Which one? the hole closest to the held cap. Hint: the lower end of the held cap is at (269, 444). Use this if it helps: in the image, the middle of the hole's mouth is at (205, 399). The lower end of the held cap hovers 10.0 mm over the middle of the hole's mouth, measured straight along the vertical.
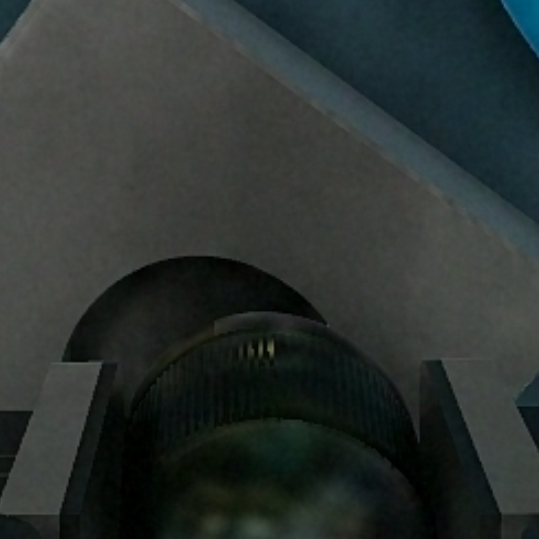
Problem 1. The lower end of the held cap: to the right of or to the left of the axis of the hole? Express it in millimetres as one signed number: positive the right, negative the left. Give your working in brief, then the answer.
Leading end at (269, 444), hole at (205, 399)
Gap along the axis ≈ 10.0 mm
Pushed straight in, it lands at (268, 400)
Its miss has a component of 63.1 px to the right
Scale that way ≈ 9.25 px/mm
Offset = 63.1 / 9.25 = 6.8 mm
Answer: 6.8
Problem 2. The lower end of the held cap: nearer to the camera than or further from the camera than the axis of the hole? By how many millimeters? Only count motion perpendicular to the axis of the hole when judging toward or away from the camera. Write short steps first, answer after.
Leading end at (269, 444), hole at (205, 399)
Gap along the axis ≈ 10.0 mm
Pushed straight in, it lands at (268, 400)
Its miss has a component of 1.0 px nearer to the camera
Scale that way ≈ 8.44 px/mm
Offset = 1.0 / 8.44 = 0.1 mm
Answer: Nearer, 0.1 mm
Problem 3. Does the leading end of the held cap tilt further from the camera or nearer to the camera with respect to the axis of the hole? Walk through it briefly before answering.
Leading end at (269, 444)
10 mm back along its center line: (271, 497)
If it were straight, that would be at (271, 494)
The difference has a component of 3.5 px further from the camera
At about 9.37 px/mm, that's 3.5 / 9.37 = 0.4 mm
Its rear end leans asin(0.4 / 10) = 2° that way, so its leading end points nearer to the camera
Answer: Nearer
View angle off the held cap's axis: 30°
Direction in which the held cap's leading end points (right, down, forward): [0.05, -0.30, 0.95]
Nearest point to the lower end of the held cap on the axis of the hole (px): (202, 443)
